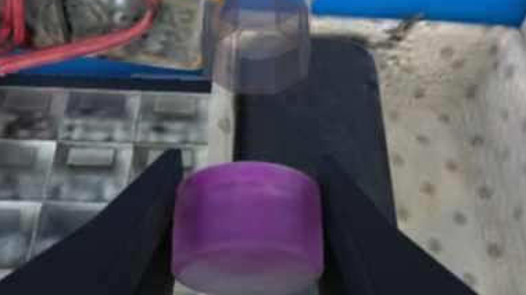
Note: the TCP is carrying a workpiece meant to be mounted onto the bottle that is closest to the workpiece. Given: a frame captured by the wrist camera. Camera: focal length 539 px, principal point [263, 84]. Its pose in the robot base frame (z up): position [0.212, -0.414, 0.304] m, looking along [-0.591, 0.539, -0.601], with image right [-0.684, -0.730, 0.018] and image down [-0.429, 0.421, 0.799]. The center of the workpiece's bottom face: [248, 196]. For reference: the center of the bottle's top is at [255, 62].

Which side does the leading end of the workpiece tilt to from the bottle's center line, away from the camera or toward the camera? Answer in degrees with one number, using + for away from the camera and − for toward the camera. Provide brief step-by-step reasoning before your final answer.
Leading end at [248, 196]
10 mm back along its center line: [247, 242]
If it were straight, that would be at [248, 242]
The difference has a component of 0.3 px toward the camera
At about 1.84 px/mm, that's 0.3 / 1.84 = 0.2 mm
Its rear end leans asin(0.2 / 10) = 1° that way, so its leading end points away from the camera
Answer: +1

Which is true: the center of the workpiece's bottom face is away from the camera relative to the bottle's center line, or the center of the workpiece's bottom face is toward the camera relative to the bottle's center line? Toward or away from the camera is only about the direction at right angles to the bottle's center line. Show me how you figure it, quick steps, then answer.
Leading end at [248, 196], bottle at [255, 62]
Gap along the axis ≈ 24.5 mm
Pushed straight on, it lands at [248, 101]
Its miss has a component of 38.2 px away from the camera
Scale that way ≈ 2.66 px/mm
Offset = 38.2 / 2.66 = 14.4 mm
Answer: Away

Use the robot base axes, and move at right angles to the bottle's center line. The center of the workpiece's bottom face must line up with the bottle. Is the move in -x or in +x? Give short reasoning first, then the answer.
Move right ≈ 1.8 mm, along [-0.69, -0.72, 0.00]
Move away from the camera ≈ -14.4 mm, along [-0.72, 0.69, 0.00]
x: 1.8 × -0.69 + -14.4 × -0.72 = 9.1 mm
Answer: +x

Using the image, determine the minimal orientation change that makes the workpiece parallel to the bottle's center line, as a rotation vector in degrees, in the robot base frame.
[0, -1, 0]

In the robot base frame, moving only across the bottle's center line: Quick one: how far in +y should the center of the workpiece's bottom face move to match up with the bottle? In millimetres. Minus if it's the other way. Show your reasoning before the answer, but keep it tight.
Move right ≈ 1.8 mm, along [-0.69, -0.72, 0.00]
Move away from the camera ≈ -14.4 mm, along [-0.72, 0.69, 0.00]
y: 1.8 × -0.72 + -14.4 × 0.69 = -11.2 mm
Answer: -11.2

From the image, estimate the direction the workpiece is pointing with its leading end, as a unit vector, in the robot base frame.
[-0.01, 0.01, -1.00]

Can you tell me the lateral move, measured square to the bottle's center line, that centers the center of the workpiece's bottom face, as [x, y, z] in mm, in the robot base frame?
[9.1, -11.2, 0.0]
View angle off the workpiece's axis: 64°
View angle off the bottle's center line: 51°
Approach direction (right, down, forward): [-0.02, -0.80, 0.60]
